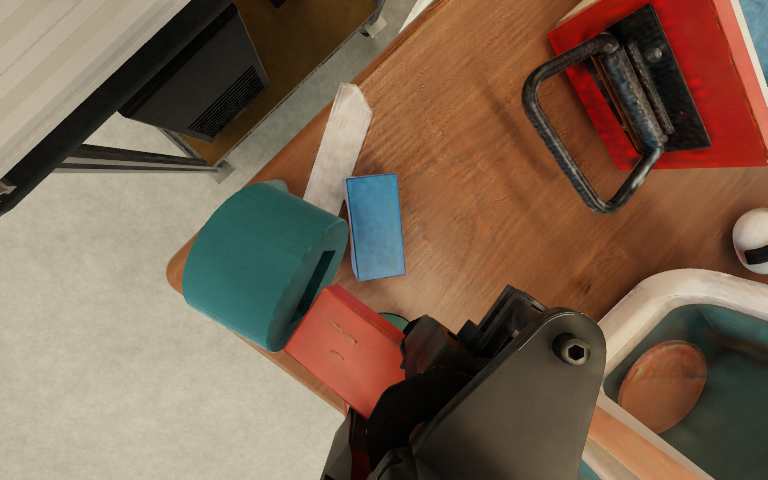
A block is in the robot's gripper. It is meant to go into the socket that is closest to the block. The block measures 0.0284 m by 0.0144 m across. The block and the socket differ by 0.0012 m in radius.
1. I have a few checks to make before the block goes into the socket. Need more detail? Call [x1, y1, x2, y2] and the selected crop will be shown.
[220, 200, 430, 410]
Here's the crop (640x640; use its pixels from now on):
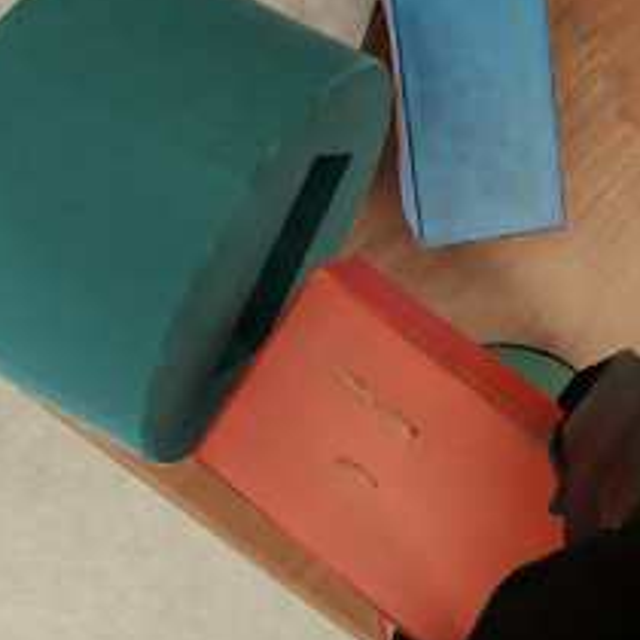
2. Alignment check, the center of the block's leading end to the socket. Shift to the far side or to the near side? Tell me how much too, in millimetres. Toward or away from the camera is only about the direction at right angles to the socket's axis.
far side, 4 mm
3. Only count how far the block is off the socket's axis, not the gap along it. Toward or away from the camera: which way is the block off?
Toward the camera
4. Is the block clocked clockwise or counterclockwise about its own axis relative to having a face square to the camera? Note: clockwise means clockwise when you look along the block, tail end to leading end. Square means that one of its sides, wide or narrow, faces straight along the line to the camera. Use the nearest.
counterclockwise
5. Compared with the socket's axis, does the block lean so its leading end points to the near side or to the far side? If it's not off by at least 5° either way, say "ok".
ok
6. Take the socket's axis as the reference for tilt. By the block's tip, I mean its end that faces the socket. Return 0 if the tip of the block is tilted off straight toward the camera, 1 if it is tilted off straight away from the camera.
1
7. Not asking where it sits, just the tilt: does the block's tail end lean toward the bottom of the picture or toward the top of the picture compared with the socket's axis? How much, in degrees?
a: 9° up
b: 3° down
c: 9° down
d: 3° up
c
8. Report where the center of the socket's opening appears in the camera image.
(286, 260)
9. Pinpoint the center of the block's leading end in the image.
(275, 349)
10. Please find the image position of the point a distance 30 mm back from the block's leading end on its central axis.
(469, 501)
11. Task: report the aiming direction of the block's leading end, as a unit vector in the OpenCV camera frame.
[-0.81, -0.55, 0.20]
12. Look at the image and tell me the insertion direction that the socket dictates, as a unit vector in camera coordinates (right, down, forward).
[-0.89, -0.43, 0.13]
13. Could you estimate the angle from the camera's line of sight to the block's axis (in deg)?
76°
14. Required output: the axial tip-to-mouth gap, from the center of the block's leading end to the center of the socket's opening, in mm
5 mm
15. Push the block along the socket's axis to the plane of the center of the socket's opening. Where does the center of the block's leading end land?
(238, 329)
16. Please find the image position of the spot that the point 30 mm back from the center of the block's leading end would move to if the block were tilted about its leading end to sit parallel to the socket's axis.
(490, 465)
